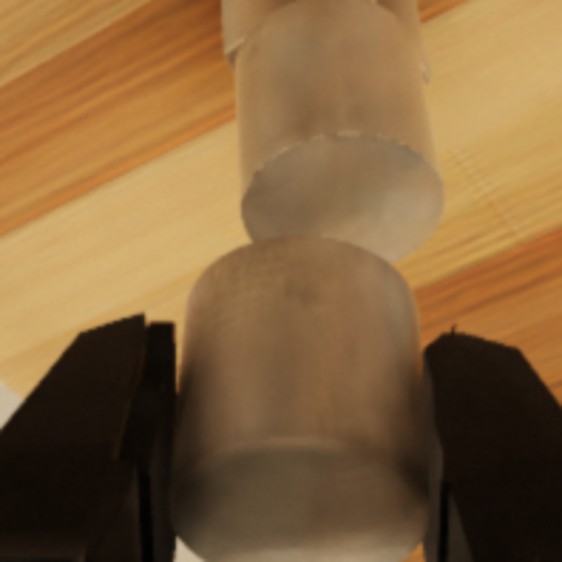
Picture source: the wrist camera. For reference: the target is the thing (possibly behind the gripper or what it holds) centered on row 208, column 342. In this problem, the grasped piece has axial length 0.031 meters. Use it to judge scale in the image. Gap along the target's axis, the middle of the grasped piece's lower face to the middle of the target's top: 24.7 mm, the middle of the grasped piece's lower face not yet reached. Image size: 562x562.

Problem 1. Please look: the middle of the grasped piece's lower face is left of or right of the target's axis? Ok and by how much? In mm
6.7 mm left
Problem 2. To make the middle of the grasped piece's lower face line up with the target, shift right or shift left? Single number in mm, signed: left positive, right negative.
-6.7
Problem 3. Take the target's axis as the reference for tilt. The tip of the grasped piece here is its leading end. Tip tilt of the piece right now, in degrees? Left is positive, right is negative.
-4.2°
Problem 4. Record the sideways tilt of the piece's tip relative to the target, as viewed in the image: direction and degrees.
Right, 4.2°
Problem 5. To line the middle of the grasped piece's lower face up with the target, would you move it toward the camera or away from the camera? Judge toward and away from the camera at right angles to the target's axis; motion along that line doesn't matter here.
Away
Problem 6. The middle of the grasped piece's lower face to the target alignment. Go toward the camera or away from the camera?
Away
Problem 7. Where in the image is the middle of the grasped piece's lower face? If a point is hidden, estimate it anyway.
x=301, y=312
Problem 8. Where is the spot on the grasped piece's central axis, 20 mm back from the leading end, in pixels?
x=299, y=443
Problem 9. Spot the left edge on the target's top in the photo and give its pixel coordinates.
x=240, y=218
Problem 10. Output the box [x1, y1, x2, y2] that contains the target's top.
[241, 133, 445, 276]
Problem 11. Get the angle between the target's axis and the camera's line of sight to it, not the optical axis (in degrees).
45.8
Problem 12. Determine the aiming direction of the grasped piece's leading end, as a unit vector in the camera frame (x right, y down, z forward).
[0.06, -0.68, 0.73]
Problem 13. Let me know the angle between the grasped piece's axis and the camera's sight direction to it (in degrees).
48.3
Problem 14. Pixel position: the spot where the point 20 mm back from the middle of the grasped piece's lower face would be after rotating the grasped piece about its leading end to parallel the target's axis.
x=312, y=445
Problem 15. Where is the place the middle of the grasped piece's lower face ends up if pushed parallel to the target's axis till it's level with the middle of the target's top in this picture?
x=290, y=173
